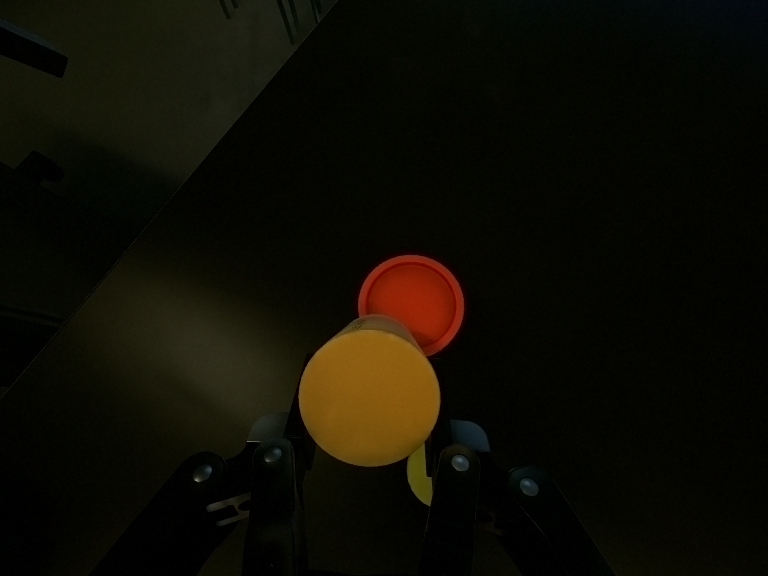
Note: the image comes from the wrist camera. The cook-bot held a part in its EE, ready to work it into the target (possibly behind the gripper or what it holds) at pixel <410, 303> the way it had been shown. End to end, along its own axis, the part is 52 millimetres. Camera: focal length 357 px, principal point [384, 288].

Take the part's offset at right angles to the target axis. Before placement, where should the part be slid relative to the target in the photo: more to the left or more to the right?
It should be slid more to the right.
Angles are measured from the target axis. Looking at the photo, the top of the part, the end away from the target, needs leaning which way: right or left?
left
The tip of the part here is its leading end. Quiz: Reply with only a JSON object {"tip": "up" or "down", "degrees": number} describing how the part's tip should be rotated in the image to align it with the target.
{"tip": "down", "degrees": 24}
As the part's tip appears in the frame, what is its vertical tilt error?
Tip tilted up
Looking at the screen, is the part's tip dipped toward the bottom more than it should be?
No
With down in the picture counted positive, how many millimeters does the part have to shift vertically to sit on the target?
-26.1 mm
